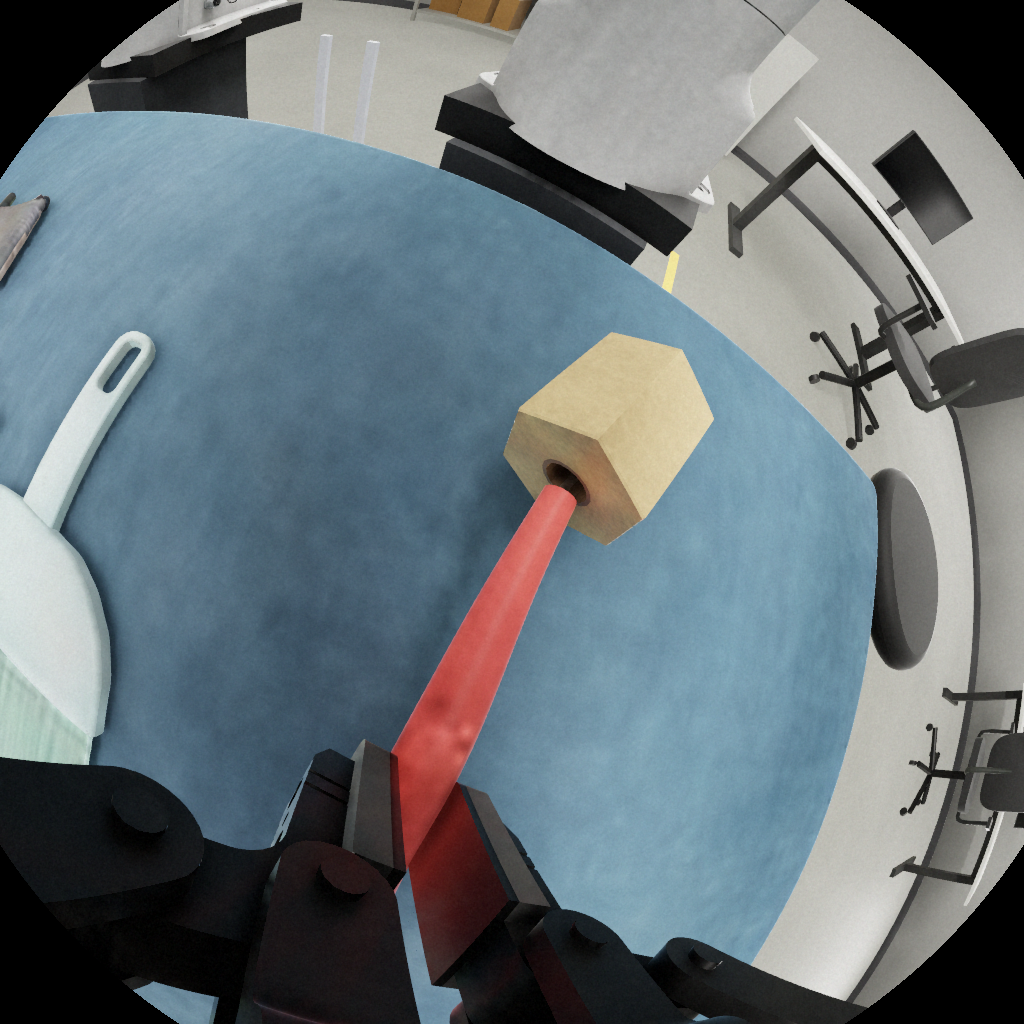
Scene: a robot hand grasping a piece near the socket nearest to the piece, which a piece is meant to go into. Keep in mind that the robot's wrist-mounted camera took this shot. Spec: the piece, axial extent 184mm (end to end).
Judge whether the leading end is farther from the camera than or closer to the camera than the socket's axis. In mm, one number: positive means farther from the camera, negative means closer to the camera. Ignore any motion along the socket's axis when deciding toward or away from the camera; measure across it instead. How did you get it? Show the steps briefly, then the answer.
Leading end at x=560, y=495, socket at x=566, y=483
Gap along the axis ≈ 3.2 mm
Pushed straight in, it lands at x=568, y=486
Its miss has a component of 0.4 px farther from the camera
Scale that way ≈ 2.28 px/mm
Offset = 0.4 / 2.28 = 0.2 mm
Answer: 0.2
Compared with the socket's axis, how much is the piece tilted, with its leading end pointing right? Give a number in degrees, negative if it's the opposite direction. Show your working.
Leading end at x=560, y=495
50 mm back along its center line: x=444, y=708
If it were straight, that would be at x=392, y=672
The difference has a component of 63.9 px right
At about 5.32 px/mm, that's 63.9 / 5.32 = 12.0 mm
Its tail end leans asin(12.0 / 50) = 14° that way, so its leading end points left
Answer: -14
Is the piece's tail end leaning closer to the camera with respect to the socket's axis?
No
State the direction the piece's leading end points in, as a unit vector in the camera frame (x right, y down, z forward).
[0.46, -0.82, 0.34]
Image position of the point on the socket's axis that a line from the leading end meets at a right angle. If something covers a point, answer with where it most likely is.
x=557, y=492
